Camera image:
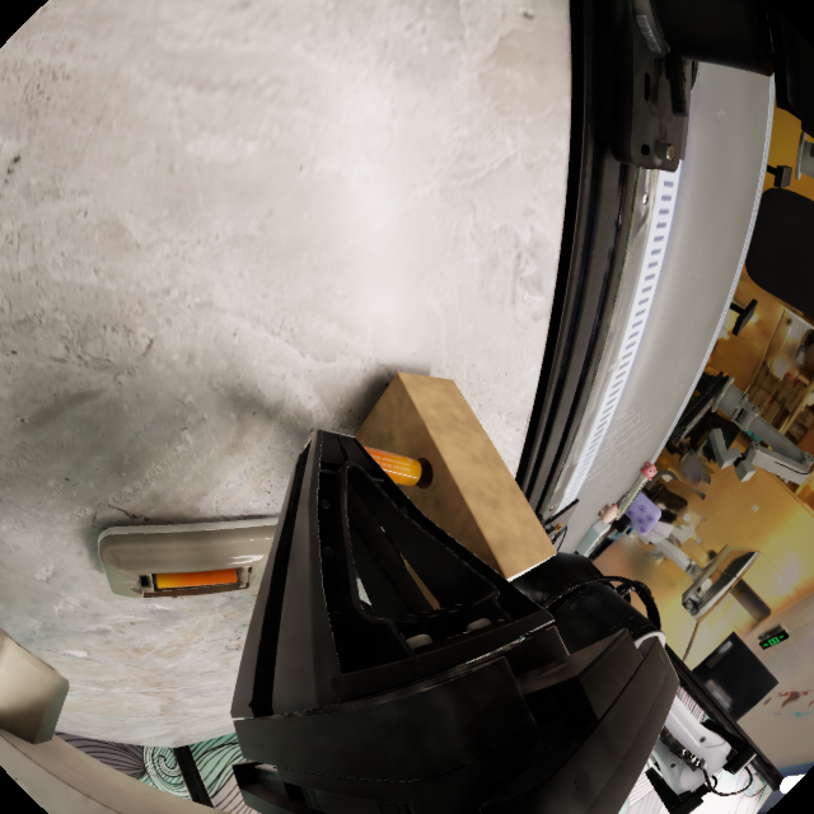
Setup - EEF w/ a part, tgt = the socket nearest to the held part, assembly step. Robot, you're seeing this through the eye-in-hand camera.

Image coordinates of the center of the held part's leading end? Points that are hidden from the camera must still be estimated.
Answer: (413, 472)

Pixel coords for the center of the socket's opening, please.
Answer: (422, 473)

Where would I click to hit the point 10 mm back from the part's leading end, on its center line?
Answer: (392, 468)

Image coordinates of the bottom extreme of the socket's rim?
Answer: (423, 489)

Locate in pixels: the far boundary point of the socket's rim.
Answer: (412, 474)

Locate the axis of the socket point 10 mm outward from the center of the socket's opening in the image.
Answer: (401, 475)

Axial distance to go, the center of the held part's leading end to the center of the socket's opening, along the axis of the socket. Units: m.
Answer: 0.0031 m

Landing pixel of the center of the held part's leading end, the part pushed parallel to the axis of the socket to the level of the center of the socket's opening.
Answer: (419, 472)

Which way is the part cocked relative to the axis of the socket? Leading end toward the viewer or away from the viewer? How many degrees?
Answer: Away, 2°

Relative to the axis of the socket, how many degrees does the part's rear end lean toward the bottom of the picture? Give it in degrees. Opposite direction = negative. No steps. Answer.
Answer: -12

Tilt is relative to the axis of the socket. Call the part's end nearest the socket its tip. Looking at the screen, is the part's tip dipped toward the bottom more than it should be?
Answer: Yes

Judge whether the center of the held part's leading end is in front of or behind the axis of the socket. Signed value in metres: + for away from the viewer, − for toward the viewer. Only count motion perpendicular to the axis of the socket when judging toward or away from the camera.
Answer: 0.0015

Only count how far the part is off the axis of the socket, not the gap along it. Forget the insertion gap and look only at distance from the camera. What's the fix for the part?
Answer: Move it toward the camera.
